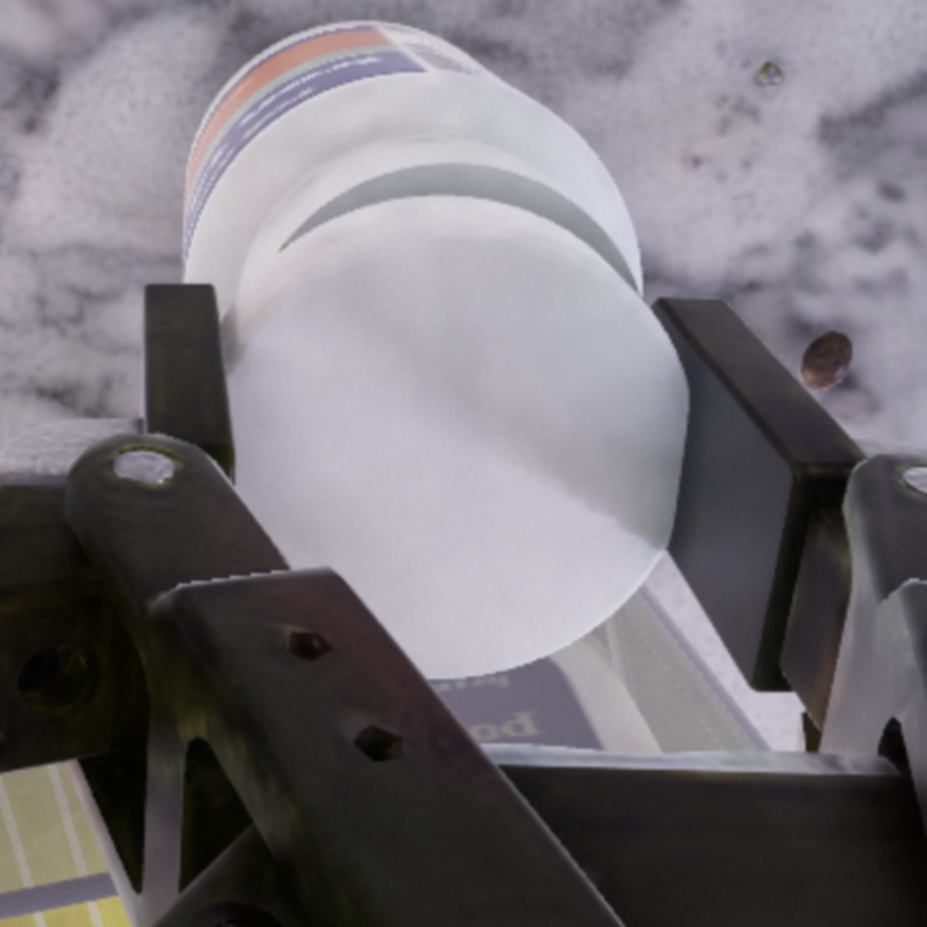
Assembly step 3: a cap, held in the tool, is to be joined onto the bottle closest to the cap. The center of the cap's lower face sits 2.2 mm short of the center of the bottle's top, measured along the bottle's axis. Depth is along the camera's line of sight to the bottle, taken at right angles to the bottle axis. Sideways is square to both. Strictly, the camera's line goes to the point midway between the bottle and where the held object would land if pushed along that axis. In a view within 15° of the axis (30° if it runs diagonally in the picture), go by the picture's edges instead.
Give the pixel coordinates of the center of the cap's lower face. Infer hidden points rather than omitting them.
(427, 419)

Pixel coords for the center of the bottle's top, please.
(443, 363)

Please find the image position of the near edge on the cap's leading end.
(332, 217)

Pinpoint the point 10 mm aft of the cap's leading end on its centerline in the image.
(445, 460)

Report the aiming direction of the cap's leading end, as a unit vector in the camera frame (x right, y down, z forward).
[0.03, -0.29, 0.96]

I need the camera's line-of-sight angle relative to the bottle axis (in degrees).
19 deg

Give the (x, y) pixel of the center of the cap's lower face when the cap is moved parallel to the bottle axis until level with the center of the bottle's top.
(424, 412)

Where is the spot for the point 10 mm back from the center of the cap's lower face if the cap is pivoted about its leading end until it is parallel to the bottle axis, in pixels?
(442, 454)

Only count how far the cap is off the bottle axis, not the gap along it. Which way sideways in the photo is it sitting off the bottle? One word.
left

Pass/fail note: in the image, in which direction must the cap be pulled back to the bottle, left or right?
Right

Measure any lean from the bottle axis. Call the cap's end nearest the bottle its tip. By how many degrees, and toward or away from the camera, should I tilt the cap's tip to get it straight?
4 degrees, away from the camera.

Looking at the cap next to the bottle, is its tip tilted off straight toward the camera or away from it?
Its tip is tilted off toward the camera.

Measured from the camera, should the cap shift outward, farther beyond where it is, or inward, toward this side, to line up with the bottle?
Inward

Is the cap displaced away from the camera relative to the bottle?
Yes

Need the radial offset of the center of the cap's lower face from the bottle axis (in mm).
6 mm
